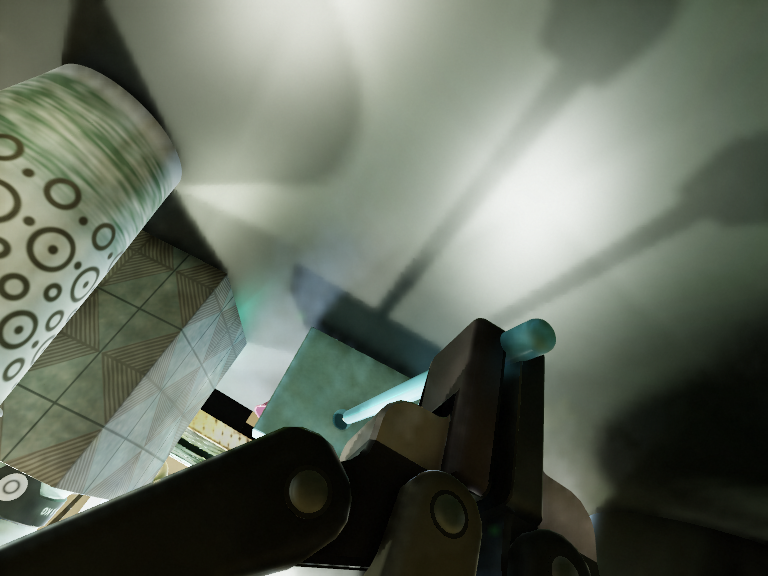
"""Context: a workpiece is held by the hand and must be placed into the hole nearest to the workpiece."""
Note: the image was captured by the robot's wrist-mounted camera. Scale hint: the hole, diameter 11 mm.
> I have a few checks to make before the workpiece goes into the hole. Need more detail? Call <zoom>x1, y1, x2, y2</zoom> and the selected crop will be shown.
<zoom>290, 390, 390, 490</zoom>
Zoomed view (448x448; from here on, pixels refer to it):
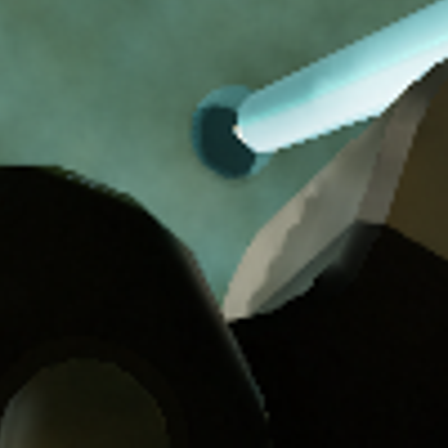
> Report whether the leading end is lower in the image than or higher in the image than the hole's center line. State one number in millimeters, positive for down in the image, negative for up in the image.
0.2
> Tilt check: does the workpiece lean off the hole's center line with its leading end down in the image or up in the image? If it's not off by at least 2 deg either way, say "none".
Up
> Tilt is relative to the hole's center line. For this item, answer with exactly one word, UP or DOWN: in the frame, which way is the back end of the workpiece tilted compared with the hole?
DOWN
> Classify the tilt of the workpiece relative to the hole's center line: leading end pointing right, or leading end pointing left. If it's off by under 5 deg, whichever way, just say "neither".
neither
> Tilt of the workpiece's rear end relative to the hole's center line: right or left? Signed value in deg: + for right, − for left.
1
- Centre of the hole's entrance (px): [234, 131]
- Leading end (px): [240, 131]
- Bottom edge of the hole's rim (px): [232, 178]
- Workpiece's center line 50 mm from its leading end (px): [346, 86]
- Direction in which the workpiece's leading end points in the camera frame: [-0.30, 0.37, 0.88]
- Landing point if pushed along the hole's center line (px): [238, 133]
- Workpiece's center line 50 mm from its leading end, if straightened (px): [340, 47]
